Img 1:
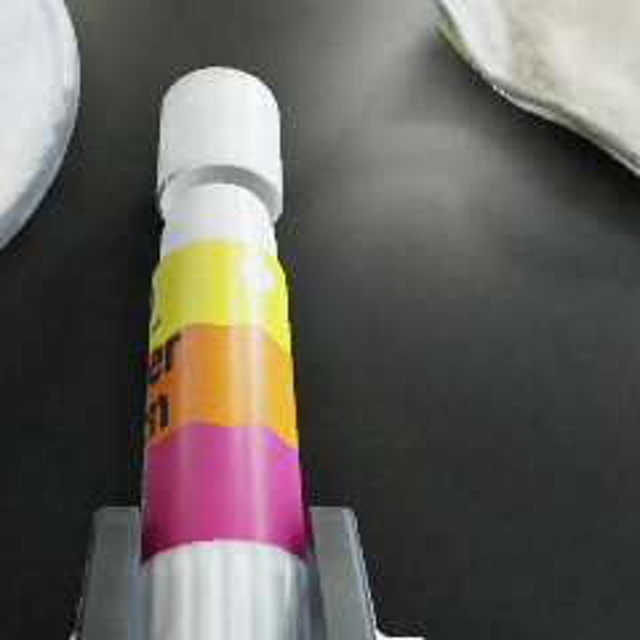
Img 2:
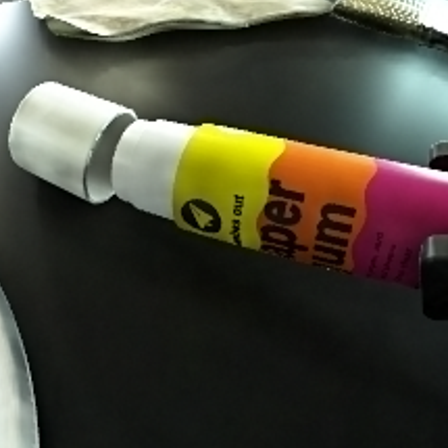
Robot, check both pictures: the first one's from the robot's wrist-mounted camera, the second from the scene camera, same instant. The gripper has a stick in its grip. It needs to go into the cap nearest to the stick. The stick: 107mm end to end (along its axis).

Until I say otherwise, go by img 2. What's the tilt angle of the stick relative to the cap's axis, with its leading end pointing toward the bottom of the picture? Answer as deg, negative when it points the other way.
6

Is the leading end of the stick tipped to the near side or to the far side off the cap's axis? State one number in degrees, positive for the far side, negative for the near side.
6

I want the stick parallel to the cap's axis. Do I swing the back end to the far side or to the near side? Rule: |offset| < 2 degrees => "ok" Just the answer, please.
Far side

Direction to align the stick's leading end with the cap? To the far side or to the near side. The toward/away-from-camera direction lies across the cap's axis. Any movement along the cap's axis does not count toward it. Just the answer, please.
Far side

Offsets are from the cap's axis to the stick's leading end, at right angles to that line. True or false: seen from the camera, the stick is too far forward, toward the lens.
True
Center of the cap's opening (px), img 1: [219, 205]
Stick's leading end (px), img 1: [218, 222]
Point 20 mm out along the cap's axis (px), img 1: [219, 274]
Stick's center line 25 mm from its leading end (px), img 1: [219, 302]
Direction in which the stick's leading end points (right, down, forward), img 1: [-0.03, -0.84, 0.55]
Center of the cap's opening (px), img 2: [113, 157]
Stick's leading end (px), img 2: [133, 160]
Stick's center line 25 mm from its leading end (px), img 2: [212, 180]
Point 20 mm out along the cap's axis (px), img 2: [172, 181]
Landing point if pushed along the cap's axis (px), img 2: [112, 151]
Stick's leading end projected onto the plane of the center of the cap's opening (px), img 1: [218, 198]
